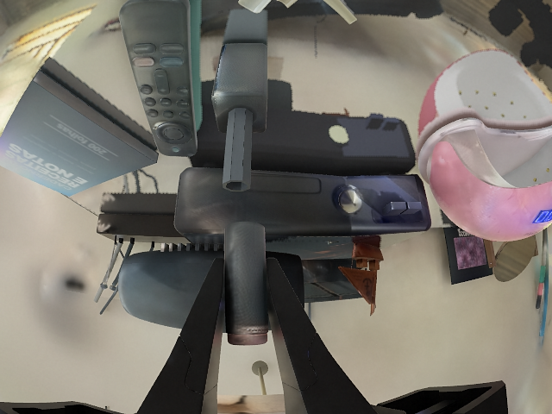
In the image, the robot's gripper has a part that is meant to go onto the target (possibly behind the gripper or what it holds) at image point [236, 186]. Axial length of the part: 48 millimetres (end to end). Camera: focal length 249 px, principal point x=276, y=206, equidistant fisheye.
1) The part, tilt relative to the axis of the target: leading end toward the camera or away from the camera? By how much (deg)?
8° away

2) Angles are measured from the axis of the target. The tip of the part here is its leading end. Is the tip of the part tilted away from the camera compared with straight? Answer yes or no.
yes

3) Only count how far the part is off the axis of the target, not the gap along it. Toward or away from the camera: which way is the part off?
Away from the camera

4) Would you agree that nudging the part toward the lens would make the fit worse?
No
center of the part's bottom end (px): x=244, y=229
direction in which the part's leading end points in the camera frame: [-0.06, -0.90, 0.44]
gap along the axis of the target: 18.4 mm
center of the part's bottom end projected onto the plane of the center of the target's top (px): x=245, y=189
